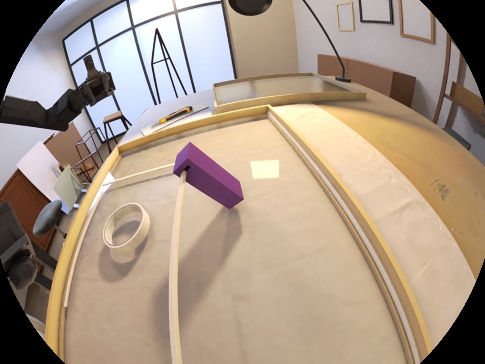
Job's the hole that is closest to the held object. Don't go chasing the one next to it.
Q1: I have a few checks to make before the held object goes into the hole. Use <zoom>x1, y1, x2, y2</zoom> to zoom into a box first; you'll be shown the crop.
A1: <zoom>140, 140, 240, 240</zoom>
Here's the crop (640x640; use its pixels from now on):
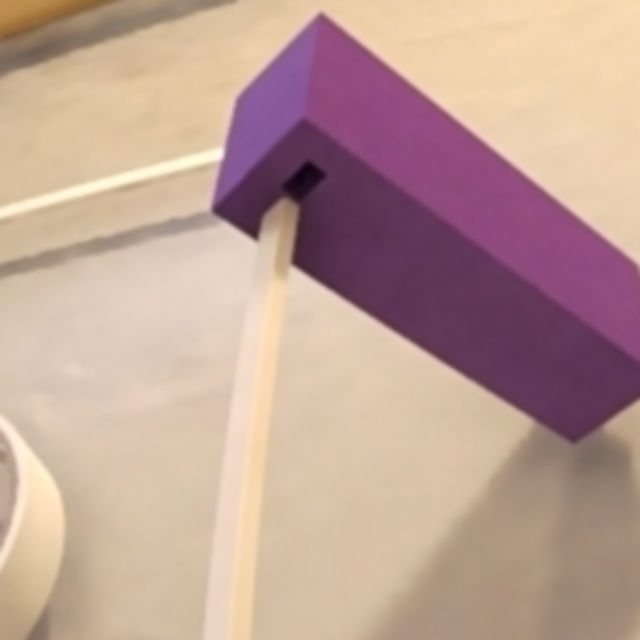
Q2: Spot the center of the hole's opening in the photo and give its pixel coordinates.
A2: (304, 180)
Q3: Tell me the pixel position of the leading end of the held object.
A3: (281, 212)
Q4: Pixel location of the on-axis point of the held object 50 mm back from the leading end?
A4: (248, 452)
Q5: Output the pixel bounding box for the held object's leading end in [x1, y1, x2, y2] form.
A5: [262, 195, 300, 227]
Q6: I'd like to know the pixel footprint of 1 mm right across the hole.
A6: 6.2
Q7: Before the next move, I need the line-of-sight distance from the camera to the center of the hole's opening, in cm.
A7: 18.2 cm
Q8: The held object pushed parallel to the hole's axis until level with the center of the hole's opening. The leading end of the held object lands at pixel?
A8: (281, 206)
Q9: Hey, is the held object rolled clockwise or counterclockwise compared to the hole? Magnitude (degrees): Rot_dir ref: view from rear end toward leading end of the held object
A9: Clockwise, 1 degree
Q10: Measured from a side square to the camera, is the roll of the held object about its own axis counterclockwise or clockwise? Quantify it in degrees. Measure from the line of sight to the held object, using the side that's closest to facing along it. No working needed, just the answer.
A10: Clockwise, 32 degrees
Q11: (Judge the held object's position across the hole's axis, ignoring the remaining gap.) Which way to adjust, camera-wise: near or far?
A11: Near.
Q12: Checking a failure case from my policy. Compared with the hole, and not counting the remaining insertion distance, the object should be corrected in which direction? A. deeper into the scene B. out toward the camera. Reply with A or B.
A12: B
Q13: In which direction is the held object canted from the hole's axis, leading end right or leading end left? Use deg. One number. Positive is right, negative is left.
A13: 1
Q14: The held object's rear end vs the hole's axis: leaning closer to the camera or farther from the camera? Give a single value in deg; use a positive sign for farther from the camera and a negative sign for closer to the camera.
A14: 0
